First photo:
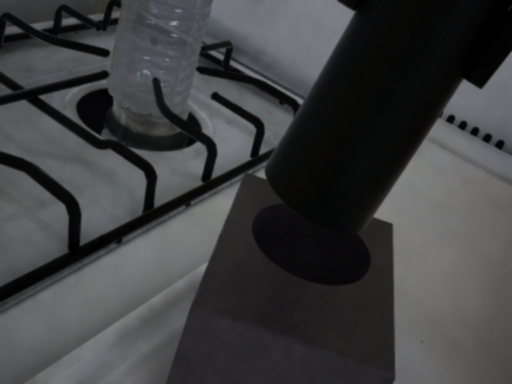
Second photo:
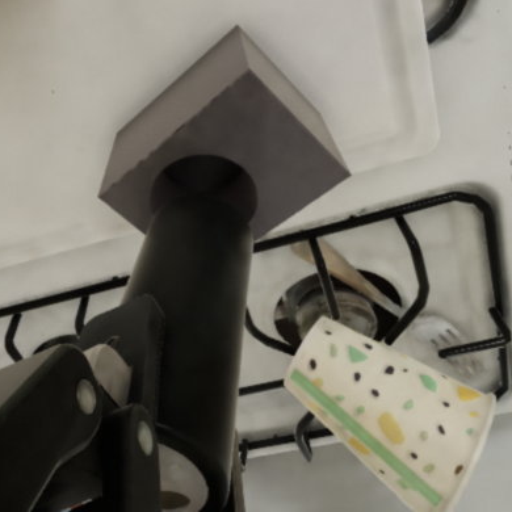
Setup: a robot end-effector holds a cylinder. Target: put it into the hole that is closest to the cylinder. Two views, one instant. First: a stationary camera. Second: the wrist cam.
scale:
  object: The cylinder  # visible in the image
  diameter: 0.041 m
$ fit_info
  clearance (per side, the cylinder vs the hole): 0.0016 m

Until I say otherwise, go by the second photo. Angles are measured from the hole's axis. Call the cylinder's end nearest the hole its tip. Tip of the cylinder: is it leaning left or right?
Right.
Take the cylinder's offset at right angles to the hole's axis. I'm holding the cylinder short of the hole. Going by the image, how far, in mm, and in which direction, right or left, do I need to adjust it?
1.4 mm, right
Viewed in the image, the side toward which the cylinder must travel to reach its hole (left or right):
Right
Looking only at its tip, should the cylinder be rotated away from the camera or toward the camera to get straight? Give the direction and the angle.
Toward the camera, 5°
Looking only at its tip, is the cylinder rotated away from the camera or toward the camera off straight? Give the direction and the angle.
Away from the camera, 5°
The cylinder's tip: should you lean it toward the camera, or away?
toward
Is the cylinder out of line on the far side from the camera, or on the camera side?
On the far side from the camera, 7.2 mm.
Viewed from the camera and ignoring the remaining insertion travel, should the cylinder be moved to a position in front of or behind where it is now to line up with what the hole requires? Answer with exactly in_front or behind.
in_front
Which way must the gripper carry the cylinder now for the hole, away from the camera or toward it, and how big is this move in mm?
Toward the camera, 7.2 mm.
